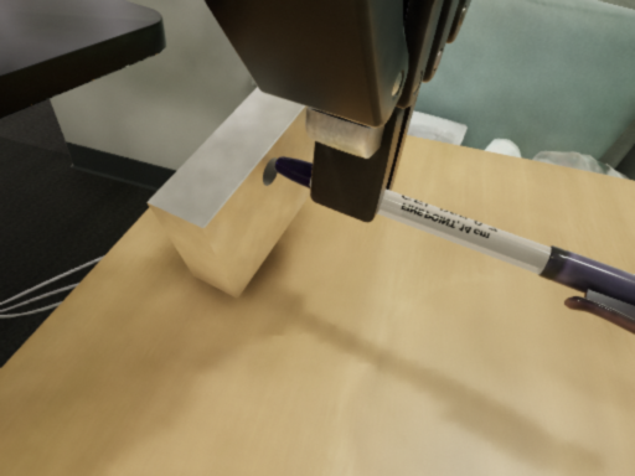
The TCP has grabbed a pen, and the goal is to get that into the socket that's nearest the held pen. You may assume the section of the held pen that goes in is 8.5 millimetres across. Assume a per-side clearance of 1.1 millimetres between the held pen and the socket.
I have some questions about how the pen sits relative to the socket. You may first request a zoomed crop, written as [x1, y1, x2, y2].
[190, 110, 320, 240]
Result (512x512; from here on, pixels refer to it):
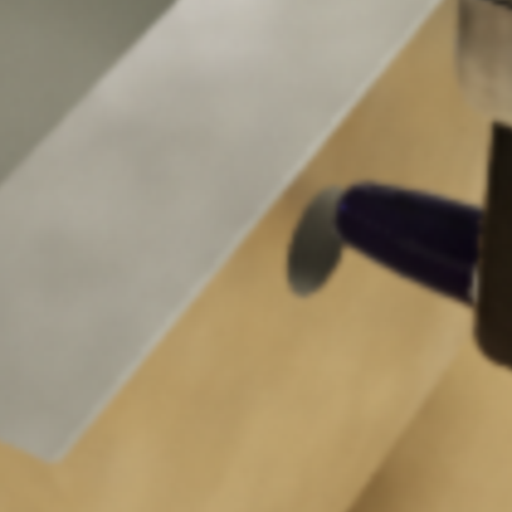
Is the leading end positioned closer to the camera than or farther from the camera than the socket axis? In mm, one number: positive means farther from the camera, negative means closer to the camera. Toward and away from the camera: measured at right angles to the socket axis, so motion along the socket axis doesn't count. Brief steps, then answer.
Leading end at x=343, y=208, socket at x=319, y=241
Gap along the axis ≈ 3.6 mm
Pushed straight in, it lands at x=307, y=194
Its miss has a component of 26.7 px closer to the camera
Scale that way ≈ 5.14 px/mm
Offset = 26.7 / 5.14 = 5.2 mm
Final answer: -5.2
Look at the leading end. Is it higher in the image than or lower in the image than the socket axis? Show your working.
Leading end at x=343, y=208, socket at x=319, y=241
Gap along the axis ≈ 3.6 mm
Pushed straight in, it lands at x=307, y=194
Its miss has a component of 39.8 px up in the image
Scale that way ≈ 11.23 px/mm
Offset = 39.8 / 11.23 = 3.5 mm
Final answer: higher
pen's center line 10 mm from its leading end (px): x=443, y=245
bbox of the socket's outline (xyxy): [286, 185, 350, 297]
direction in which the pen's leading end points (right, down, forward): [-0.88, -0.37, 0.28]
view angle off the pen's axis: 64°
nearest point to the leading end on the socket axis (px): x=353, y=255
